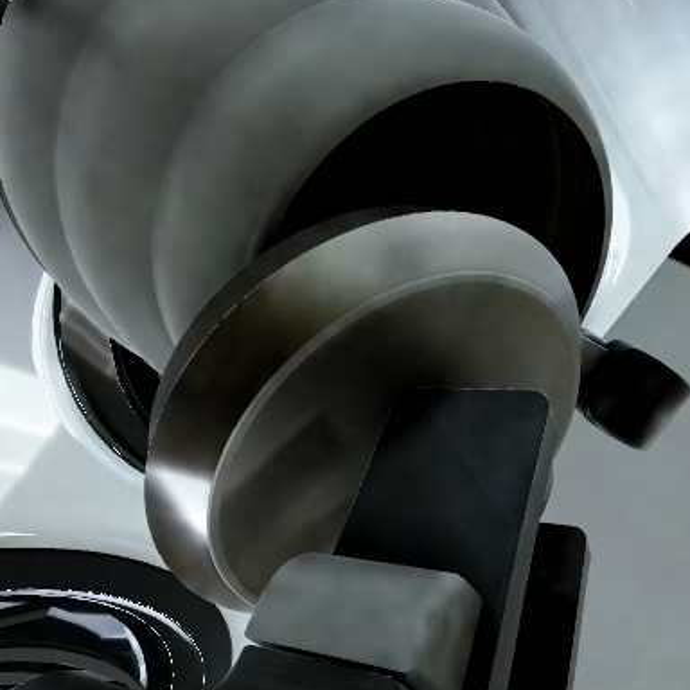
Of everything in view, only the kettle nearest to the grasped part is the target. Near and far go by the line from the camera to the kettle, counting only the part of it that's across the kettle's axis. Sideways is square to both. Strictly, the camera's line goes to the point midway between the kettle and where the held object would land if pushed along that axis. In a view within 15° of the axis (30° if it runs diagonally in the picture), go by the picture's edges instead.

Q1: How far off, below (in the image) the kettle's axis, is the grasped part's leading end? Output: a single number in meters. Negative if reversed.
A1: +0.0257
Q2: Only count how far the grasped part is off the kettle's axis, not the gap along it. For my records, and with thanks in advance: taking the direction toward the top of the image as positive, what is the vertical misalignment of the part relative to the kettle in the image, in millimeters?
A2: -25.7 mm
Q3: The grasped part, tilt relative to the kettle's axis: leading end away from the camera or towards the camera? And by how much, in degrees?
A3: away, 0.6 degrees
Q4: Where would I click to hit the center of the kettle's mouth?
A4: (454, 297)
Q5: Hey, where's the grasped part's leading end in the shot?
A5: (377, 407)
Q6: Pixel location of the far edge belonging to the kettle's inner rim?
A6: (529, 386)
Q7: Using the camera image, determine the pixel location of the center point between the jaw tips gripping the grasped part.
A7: (508, 473)
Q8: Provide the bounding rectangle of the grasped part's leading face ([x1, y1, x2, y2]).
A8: [149, 205, 537, 564]
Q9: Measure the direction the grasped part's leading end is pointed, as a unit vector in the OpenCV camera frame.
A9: [-0.55, -0.50, 0.66]
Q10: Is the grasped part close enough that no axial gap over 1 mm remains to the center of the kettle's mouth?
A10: no
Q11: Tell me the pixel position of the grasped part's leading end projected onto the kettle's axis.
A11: (470, 310)
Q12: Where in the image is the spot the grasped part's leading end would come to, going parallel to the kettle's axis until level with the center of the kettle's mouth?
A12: (363, 392)
